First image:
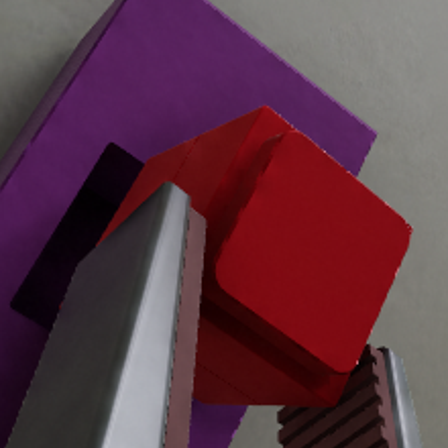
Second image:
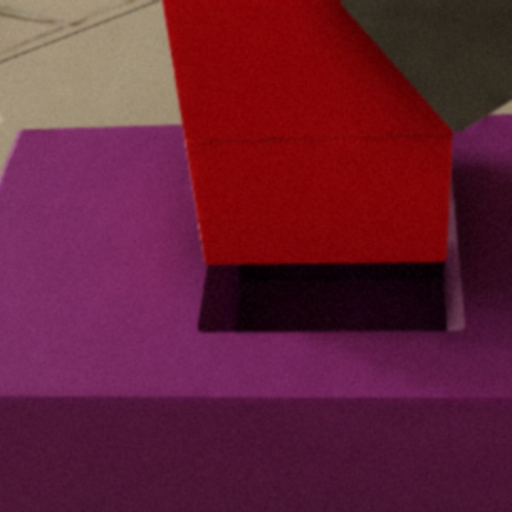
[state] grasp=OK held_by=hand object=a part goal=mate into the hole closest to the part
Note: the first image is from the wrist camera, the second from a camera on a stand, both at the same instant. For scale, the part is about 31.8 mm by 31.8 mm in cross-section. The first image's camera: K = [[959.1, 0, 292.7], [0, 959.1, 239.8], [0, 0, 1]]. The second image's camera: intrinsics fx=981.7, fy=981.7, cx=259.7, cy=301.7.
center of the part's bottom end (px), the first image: (177, 281)
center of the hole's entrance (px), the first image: (145, 273)
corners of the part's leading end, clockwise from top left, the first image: (149, 156), (280, 256), (206, 406), (57, 309)
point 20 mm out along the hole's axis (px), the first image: (189, 255)
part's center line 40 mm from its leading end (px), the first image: (306, 254)
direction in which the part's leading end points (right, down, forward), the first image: [-0.56, 0.13, 0.82]
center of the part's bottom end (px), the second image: (328, 193)
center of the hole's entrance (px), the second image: (332, 239)
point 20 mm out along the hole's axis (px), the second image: (325, 125)
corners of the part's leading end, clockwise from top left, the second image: (231, 136), (436, 131), (447, 262), (203, 265)
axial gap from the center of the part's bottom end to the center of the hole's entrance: 4.8 mm
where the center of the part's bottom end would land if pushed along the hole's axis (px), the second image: (329, 218)
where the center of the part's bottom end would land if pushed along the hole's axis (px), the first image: (167, 284)
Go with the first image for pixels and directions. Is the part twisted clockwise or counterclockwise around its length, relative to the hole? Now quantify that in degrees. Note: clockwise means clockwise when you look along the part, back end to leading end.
0°
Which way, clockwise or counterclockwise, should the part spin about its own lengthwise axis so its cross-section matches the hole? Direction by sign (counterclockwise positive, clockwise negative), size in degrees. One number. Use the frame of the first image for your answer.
0
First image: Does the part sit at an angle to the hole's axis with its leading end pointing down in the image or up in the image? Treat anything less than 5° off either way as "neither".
neither
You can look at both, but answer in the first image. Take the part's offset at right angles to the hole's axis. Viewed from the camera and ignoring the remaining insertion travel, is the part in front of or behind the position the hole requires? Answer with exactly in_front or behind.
behind
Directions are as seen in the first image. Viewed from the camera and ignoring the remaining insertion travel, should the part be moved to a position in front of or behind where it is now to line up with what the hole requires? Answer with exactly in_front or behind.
in_front
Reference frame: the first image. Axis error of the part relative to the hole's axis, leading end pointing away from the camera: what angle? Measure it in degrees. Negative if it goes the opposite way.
-3
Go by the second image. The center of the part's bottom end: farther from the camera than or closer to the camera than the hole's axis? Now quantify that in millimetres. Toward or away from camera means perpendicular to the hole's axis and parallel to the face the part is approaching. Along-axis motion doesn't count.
farther, 4.6 mm
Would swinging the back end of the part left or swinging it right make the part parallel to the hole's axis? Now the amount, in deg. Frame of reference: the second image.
0°
